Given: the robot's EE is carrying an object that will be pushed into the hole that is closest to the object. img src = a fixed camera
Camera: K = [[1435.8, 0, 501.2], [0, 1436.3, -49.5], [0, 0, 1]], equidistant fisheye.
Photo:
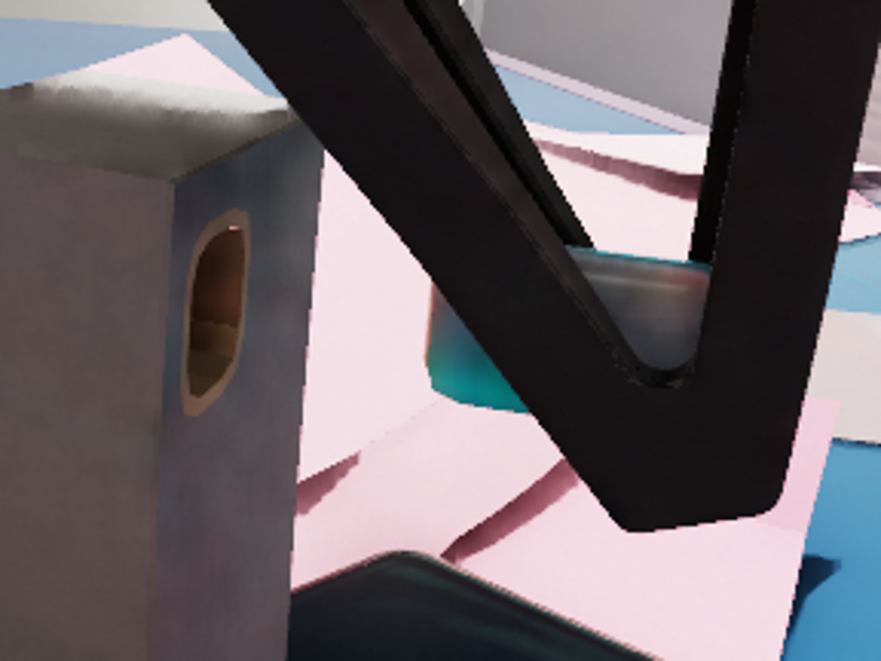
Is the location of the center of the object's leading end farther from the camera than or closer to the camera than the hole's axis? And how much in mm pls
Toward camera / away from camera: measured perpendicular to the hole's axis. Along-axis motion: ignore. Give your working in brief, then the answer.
Leading end at (434, 312), hole at (217, 310)
Gap along the axis ≈ 21.7 mm
Pushed straight in, it lands at (218, 275)
Its miss has a component of 4.6 px closer to the camera
Scale that way ≈ 3.15 px/mm
Offset = 4.6 / 3.15 = 1.5 mm
Final answer: Closer, 1.5 mm
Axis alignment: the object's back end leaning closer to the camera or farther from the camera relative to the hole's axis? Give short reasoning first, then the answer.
If it were straight, the object would be seen about 81° from end-on
It's seen about 77° from end-on
Its back end leans 81 - 77 = 4° closer to the camera, so its leading end points farther from the camera
Final answer: Closer
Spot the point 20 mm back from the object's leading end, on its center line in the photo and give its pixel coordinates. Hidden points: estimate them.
(644, 343)
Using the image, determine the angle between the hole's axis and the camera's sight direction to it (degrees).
72 deg
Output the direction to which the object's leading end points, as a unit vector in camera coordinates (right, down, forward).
[-0.97, -0.10, 0.20]
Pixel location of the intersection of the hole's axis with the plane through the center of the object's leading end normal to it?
(431, 348)
